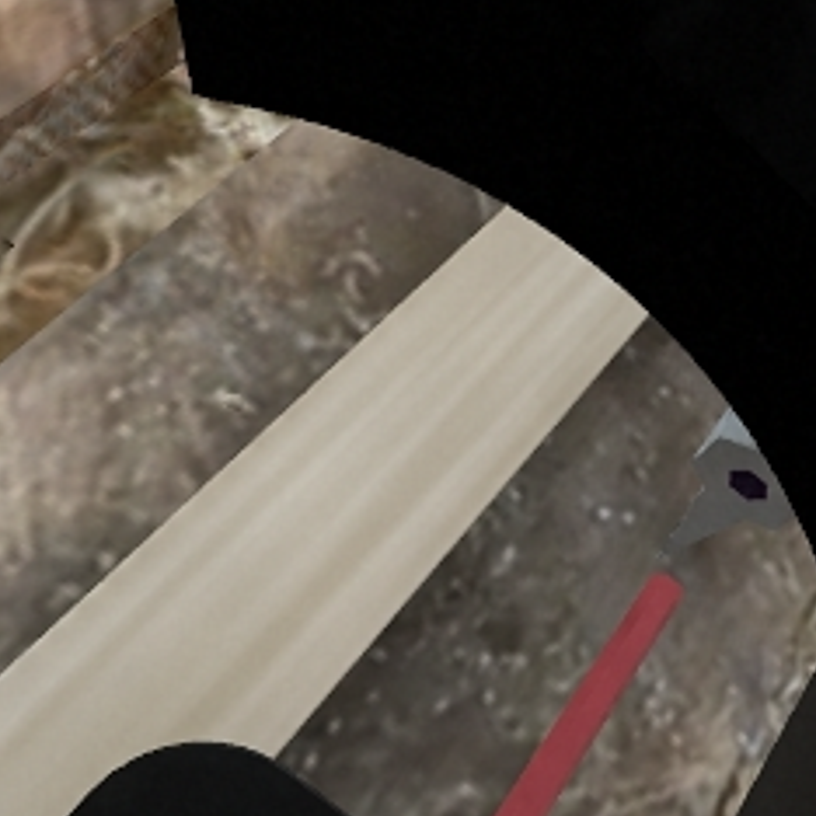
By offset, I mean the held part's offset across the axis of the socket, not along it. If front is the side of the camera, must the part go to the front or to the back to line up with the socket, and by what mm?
To the front, 4 mm.
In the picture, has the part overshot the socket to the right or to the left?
It has overshot to the left.
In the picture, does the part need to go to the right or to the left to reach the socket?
It needs to go to the right.
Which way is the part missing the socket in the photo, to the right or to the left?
It's missing it to the left.
